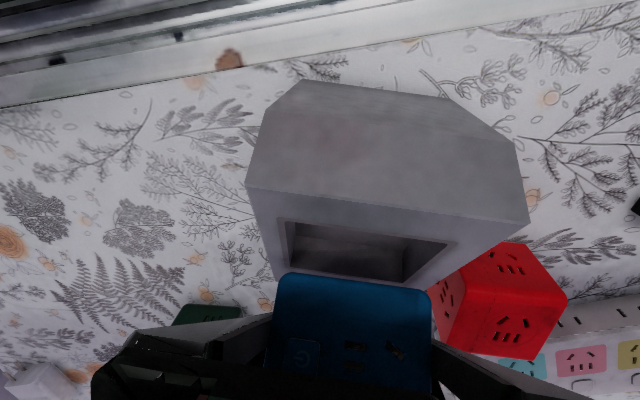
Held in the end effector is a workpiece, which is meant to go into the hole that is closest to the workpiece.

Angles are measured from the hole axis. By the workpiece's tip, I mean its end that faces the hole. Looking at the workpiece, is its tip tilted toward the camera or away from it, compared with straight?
toward
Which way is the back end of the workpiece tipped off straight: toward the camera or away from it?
The back end is tipped away from the camera.
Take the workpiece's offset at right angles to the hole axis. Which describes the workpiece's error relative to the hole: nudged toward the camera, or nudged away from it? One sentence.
It's nudged away from the camera.
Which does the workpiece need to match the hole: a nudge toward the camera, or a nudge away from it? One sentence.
It needs a nudge toward the camera.
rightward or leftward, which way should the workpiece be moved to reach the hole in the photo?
rightward
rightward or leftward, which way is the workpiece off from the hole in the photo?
leftward
